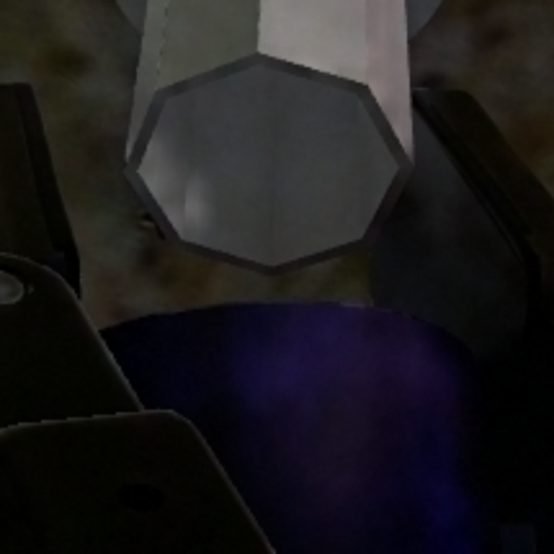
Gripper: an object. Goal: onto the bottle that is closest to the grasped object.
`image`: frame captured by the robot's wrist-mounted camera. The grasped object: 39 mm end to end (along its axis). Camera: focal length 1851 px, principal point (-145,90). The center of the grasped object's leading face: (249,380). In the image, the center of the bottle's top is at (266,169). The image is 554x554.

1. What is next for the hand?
Tilt the object's back end 8° to the left and 26° toward the viewer, pivoting on its leading end. Shift the object 0.6 mm to the right and 10.7 mm toward the viewer. Then push it straight on.
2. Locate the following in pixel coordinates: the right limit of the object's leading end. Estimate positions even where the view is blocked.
(474,371)
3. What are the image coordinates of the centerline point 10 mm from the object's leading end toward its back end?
(260,501)
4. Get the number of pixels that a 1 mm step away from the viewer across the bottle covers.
9.4
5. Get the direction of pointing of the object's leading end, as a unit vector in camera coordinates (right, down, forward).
[0.02, -0.87, 0.48]
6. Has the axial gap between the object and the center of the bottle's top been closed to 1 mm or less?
No
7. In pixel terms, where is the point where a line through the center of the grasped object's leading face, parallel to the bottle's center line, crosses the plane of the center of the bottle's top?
(255,265)
